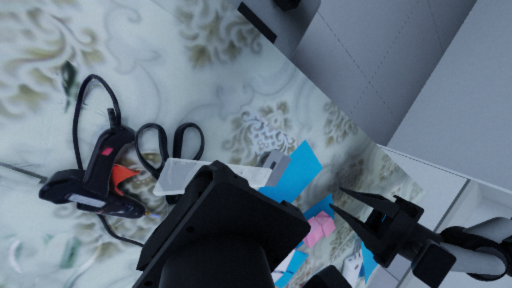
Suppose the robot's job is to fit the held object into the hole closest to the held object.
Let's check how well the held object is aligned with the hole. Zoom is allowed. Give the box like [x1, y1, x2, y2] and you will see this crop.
[210, 120, 310, 220]
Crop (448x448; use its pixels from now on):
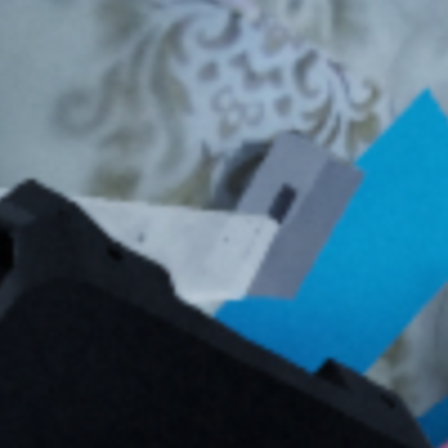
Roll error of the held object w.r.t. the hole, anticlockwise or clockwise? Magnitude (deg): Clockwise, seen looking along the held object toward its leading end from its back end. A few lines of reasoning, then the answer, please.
Across its leading end, its midline runs from (236,295) to (274,220)
Matched to the hole, that would run from (235,294) to (276,221)
So it's rolled about 3° anticlockwise
So: 3 deg anticlockwise
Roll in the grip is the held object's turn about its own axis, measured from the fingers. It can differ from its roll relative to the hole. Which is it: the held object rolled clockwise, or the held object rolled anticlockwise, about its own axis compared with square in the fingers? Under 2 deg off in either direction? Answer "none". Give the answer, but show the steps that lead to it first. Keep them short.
Across its leading end, its midline runs from (236,295) to (274,220)
Square in the fingers, that would run from (229,289) to (282,225)
So it's rolled about 13° anticlockwise
So: anticlockwise
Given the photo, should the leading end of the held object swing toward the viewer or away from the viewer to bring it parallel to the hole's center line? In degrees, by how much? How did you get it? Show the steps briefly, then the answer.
Leading end at (255,258)
50 mm back along its center line: (187,257)
If it were straight, that would be at (180,248)
The difference has a component of 8.3 px toward the viewer
At about 2.79 px/mm, that's 8.3 / 2.79 = 3.0 mm
Its back end leans asin(3.0 / 50) = 3° that way, so its leading end points away from the viewer
So: 3 deg toward
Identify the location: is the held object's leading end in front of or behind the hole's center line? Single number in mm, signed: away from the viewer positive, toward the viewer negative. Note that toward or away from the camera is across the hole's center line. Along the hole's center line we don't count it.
2.2
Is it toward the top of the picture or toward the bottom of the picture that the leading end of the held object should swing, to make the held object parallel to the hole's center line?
down
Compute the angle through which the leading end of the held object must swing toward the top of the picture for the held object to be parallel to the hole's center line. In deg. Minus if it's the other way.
-3
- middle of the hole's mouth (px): (269,226)
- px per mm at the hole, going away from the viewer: 2.5
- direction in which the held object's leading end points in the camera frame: [0.46, 0.15, 0.87]
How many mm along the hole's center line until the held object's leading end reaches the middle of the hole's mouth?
Unclear from this far: about 0 to 16 mm. A closer look would help.
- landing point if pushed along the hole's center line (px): (258,258)
